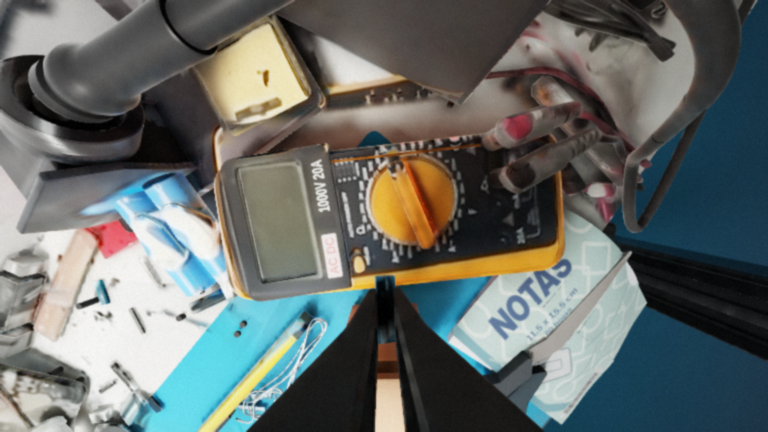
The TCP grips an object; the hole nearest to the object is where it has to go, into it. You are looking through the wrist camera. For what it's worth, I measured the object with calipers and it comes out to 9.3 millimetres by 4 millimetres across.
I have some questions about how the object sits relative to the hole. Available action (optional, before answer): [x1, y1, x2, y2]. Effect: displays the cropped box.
[300, 270, 440, 410]
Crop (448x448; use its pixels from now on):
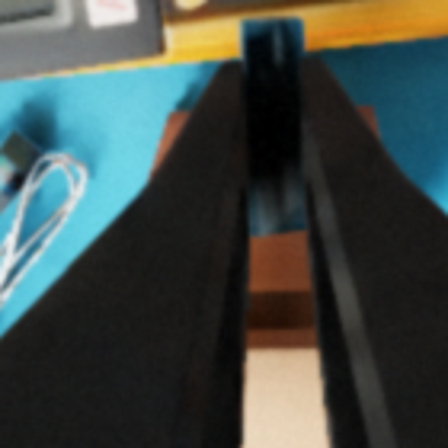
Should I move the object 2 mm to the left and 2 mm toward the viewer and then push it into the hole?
Not yet. Swing the object's back end 13° toward the viewer, pivoting on its leading end. Twist it 15° clockwise, as seen from its back end. Then make that move, and guide it straight in.
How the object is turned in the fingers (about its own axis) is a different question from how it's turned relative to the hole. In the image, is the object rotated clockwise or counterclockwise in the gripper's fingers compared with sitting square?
counterclockwise
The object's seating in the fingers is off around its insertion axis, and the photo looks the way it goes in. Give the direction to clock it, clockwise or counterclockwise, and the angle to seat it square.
clockwise, 13°
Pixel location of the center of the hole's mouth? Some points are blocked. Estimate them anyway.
(270, 309)
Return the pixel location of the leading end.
(279, 230)
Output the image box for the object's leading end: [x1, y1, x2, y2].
[243, 221, 315, 240]
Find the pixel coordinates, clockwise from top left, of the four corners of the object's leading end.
(243, 230), (307, 221), (315, 231), (249, 240)
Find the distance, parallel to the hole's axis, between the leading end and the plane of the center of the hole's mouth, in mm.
10 mm
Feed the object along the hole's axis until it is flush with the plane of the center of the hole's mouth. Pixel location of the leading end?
(282, 300)
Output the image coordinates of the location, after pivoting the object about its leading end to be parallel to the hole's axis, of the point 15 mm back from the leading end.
(274, 127)
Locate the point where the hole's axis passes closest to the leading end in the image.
(267, 239)
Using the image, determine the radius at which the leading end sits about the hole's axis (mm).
2
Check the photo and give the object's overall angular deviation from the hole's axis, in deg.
13
